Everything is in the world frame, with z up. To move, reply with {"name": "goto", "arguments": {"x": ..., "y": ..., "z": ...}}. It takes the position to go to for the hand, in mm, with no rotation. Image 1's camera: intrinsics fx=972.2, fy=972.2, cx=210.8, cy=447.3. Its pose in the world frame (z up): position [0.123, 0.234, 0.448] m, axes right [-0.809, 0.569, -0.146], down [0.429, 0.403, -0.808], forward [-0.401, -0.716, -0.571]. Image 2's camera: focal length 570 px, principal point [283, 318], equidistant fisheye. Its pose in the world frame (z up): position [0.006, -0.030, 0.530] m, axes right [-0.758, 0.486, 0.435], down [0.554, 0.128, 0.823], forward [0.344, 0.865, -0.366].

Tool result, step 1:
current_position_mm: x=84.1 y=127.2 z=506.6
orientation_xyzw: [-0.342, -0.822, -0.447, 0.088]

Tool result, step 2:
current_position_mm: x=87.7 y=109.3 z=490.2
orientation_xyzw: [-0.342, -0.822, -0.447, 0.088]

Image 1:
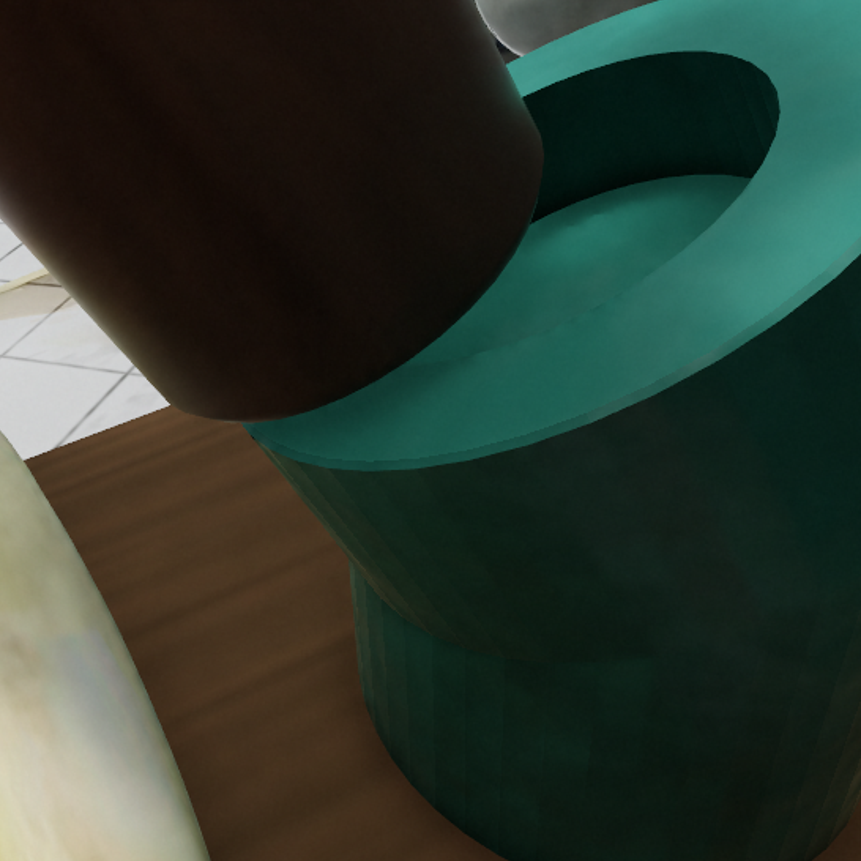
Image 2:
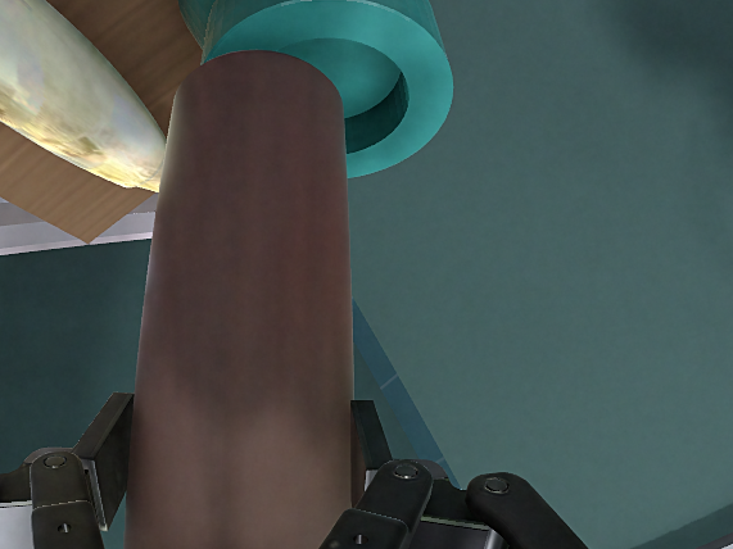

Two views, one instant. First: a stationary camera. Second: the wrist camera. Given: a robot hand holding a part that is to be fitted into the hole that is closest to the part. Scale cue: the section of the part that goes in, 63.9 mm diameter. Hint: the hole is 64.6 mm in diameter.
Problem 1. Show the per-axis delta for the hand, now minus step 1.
x=3.6 y=-17.9 z=-16.4
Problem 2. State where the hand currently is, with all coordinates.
x=87.7 y=109.3 z=490.2
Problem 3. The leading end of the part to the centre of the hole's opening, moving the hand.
{"name": "goto", "arguments": {"x": 67.5, "y": 124.8, "z": 497.1}}
